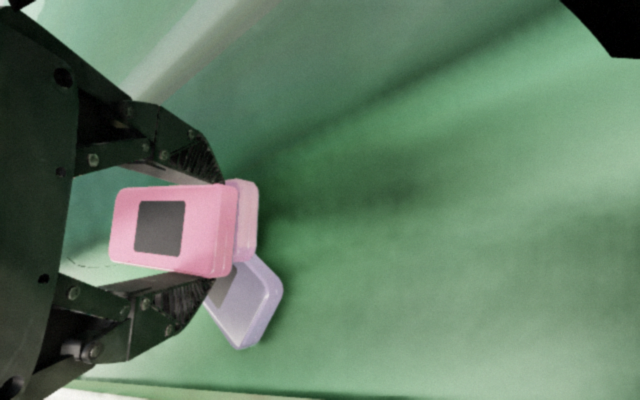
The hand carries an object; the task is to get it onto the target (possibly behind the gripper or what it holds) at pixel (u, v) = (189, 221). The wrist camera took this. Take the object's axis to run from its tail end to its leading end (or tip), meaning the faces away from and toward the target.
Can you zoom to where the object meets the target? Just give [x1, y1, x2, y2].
[80, 140, 250, 310]
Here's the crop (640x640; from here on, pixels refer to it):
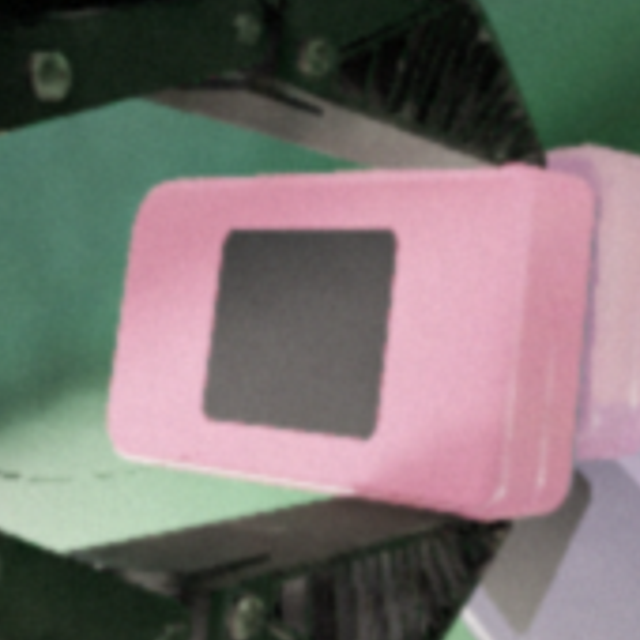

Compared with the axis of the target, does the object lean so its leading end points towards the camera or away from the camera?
Away

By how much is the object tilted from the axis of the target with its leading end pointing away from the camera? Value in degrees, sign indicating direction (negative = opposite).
7

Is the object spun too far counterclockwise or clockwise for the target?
Clockwise

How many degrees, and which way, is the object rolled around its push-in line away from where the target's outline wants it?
2° clockwise.

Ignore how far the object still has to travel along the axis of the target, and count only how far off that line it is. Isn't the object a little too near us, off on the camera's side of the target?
Yes

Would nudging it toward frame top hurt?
No

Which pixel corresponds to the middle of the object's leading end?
x=373, y=332

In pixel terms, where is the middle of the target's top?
x=412, y=305

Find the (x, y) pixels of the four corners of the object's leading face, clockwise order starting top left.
x=221, y=198, x=605, y=186, x=576, y=509, x=188, y=450

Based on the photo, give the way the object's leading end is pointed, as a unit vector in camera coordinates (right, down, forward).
[0.47, 0.13, 0.87]

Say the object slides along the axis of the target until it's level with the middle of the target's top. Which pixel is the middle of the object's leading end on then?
x=417, y=335
